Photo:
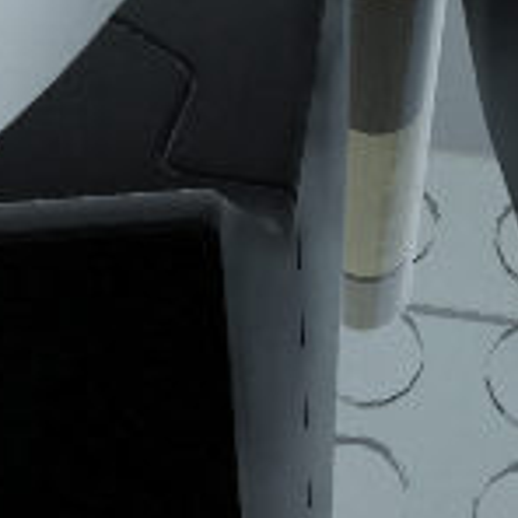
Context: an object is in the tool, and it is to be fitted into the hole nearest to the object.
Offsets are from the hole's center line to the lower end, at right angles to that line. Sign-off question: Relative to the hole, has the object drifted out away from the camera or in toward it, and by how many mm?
Out away from the camera, 1.7 mm
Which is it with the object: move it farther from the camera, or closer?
Move it closer to the camera, 1.7 mm.
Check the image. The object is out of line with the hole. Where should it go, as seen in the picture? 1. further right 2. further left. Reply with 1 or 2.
1
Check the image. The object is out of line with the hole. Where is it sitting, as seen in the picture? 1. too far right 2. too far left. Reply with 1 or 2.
2
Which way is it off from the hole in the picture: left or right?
Left
